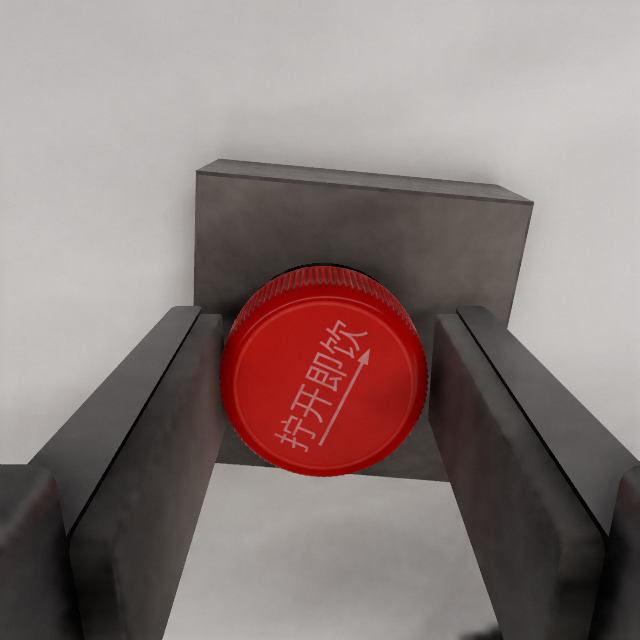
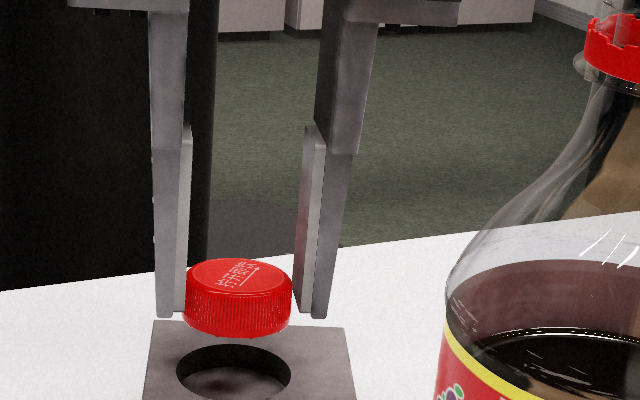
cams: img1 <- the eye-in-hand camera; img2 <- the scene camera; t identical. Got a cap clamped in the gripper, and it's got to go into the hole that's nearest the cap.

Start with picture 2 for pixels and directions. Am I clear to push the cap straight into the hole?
No. Tilt the cap's rear end 4° towards the camera, pivoting on its leading end. Move the cap 4 mm towards the camera. Then guide it straight in.

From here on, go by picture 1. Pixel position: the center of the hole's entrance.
(322, 346)

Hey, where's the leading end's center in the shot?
(322, 358)

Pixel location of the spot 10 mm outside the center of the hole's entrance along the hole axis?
(322, 369)

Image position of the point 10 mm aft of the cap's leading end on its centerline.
(323, 381)

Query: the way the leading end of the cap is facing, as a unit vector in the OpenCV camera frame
[-0.01, -0.28, 0.96]

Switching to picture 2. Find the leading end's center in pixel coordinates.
(235, 317)

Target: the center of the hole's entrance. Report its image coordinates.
(233, 371)

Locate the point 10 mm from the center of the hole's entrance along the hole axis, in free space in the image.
(235, 339)

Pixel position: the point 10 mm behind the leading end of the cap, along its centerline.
(238, 283)

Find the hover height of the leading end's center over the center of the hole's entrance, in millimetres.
15

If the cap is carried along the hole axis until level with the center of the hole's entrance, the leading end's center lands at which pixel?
(232, 364)

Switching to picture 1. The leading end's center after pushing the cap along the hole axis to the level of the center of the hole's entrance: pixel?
(323, 325)

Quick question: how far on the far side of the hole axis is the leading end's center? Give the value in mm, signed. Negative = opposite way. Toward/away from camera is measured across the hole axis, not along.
-4

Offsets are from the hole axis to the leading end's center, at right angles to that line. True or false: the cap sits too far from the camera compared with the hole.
False
